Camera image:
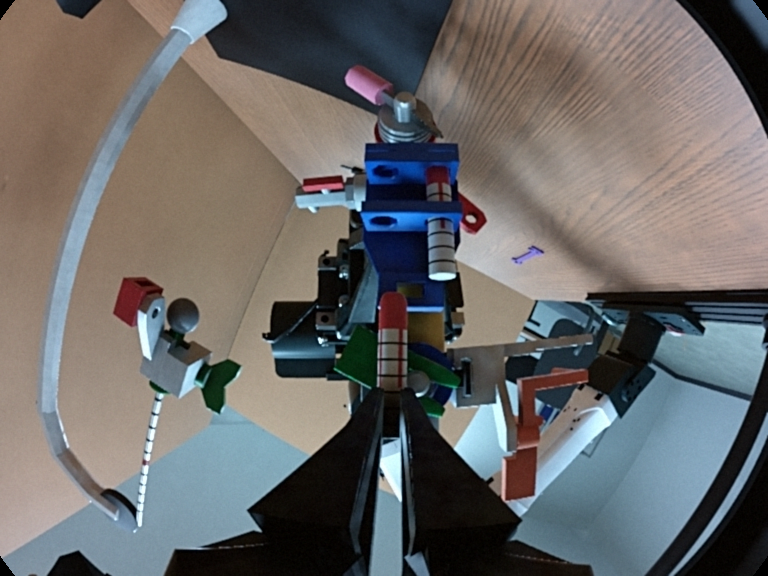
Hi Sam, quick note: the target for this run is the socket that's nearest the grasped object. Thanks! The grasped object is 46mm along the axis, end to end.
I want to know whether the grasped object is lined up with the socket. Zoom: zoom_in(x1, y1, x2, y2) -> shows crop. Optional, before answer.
zoom_in(250, 170, 520, 440)
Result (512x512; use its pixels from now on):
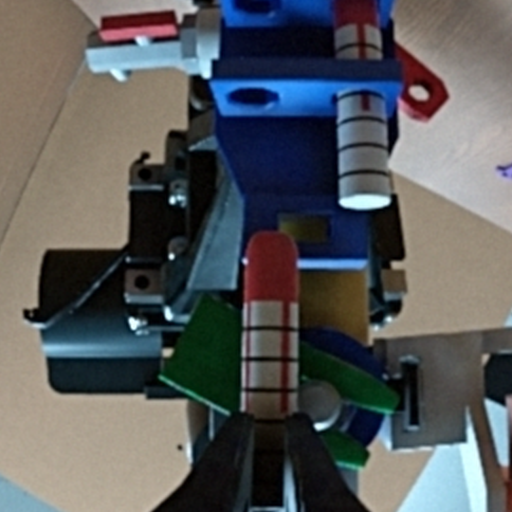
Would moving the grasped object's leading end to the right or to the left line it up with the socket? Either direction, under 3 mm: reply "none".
left
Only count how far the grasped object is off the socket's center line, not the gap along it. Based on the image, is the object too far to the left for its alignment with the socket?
No
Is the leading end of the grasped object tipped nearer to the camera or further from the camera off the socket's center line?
further
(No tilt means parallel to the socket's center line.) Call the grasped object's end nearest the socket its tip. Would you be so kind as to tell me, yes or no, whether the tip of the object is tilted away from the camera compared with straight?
Yes
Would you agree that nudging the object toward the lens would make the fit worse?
Yes
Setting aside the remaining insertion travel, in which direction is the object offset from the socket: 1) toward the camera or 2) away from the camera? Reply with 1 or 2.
1
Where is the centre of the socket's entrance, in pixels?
(254,98)
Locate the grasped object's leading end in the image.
(272,235)
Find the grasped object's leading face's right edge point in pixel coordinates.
(294,235)
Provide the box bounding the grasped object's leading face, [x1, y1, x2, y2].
[249, 230, 294, 240]
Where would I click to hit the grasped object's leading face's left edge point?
(249,235)
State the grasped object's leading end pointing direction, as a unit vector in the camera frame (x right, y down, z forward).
[0.02, -0.97, 0.26]
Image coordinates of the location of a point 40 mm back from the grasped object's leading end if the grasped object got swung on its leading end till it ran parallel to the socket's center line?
(268,467)
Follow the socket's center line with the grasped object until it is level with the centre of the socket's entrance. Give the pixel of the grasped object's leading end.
(273,89)
